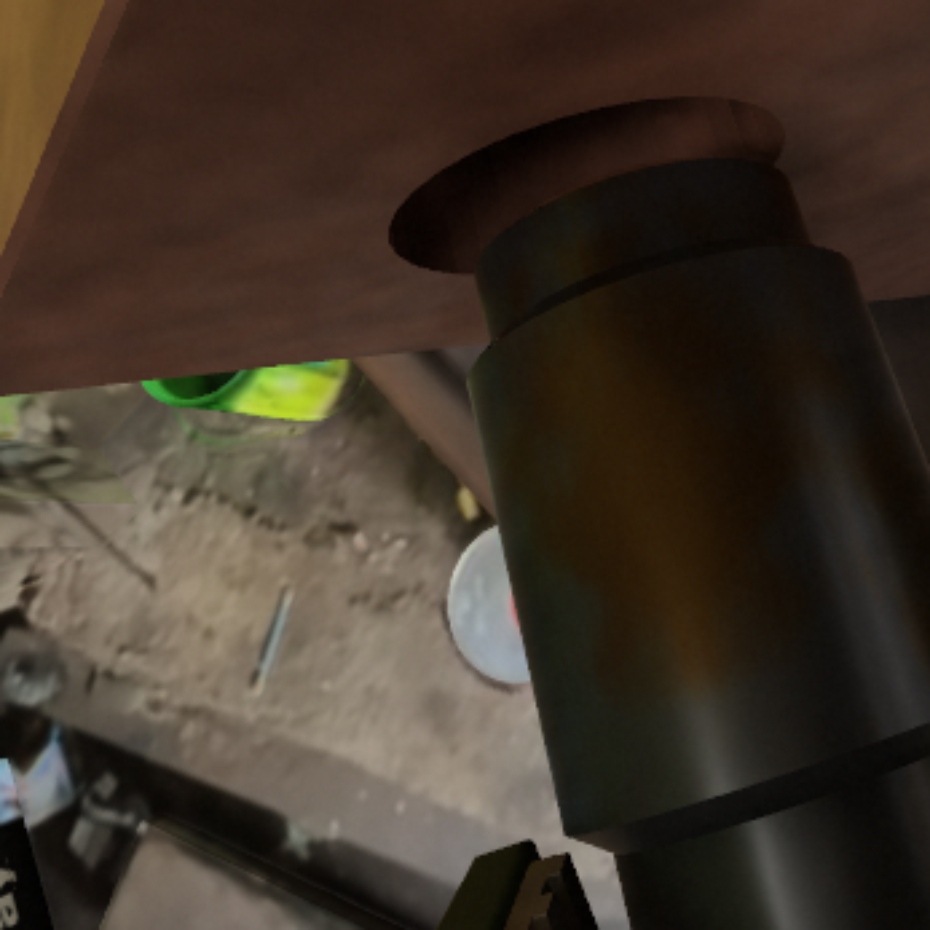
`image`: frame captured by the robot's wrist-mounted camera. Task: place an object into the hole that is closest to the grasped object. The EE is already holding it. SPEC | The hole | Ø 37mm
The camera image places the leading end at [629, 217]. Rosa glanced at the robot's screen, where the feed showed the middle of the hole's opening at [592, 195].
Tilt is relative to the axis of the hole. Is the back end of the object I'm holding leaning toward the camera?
Yes.
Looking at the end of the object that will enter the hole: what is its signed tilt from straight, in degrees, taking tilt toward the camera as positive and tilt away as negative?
-2°
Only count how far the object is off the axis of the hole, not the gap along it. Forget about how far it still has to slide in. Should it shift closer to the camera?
No
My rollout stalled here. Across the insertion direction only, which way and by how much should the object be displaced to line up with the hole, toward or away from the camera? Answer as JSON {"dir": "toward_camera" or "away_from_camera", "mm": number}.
{"dir": "away_from_camera", "mm": 1.7}
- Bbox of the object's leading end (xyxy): [480, 141, 773, 281]
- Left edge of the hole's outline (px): [394, 252]
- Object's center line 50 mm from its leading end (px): [818, 849]
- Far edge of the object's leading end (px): [642, 265]
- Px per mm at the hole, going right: 10.9
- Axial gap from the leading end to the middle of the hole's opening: 3.6 mm
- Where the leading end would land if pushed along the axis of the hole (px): [619, 180]
